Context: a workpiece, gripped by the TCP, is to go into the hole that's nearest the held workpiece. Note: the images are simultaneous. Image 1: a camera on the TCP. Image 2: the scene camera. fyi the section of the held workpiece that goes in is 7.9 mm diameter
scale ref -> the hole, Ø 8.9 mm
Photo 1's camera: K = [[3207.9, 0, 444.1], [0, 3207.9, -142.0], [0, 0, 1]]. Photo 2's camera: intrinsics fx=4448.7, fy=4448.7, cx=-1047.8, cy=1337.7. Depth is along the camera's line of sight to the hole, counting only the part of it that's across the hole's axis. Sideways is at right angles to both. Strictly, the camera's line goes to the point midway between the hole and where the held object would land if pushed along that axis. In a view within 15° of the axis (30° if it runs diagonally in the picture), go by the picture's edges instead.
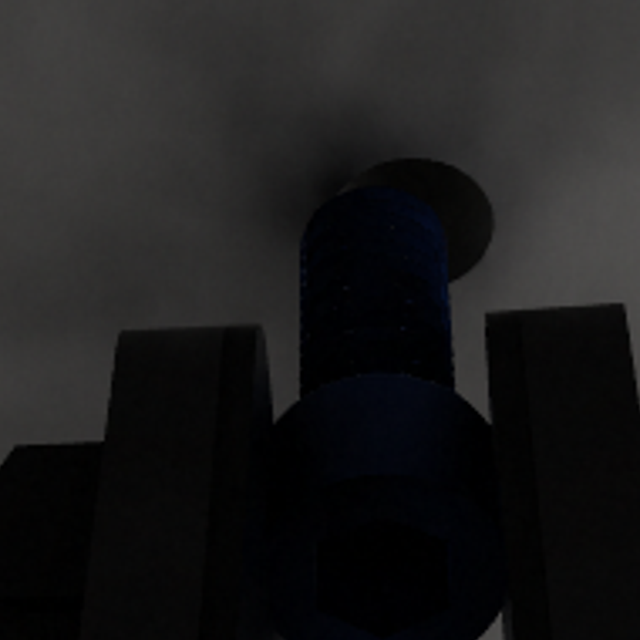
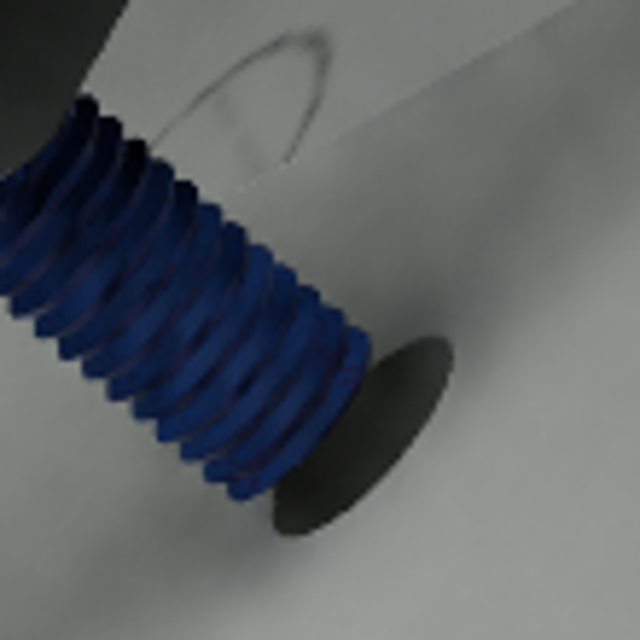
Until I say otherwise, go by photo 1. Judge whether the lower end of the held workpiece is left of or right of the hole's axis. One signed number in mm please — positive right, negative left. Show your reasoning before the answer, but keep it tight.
Leading end at (373, 240), hole at (410, 227)
Gap along the axis ≈ 1.5 mm
Pushed straight in, it lands at (372, 223)
Its miss has a component of 38.2 px left
Scale that way ≈ 18.13 px/mm
Offset = 38.2 / 18.13 = 2.1 mm
So: -2.1

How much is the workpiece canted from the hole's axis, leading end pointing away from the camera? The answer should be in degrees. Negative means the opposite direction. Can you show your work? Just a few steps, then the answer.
If it were straight, the workpiece would be seen about 37° from end-on
It's seen about 35° from end-on
Its tail end leans 37 - 35 = 2° towards the camera, so its leading end points away from the camera
So: 2

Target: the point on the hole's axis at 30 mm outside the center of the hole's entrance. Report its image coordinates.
(439, 613)

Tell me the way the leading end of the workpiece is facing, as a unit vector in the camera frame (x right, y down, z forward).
[-0.04, -0.47, 0.88]

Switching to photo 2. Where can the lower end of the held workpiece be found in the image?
(300, 419)

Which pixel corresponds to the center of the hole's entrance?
(359, 435)

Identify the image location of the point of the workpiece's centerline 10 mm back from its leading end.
(108, 256)

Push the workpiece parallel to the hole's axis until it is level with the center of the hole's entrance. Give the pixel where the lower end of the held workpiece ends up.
(329, 442)

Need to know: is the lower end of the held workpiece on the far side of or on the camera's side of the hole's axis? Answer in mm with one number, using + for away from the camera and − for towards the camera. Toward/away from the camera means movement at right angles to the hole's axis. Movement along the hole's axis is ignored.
2.0
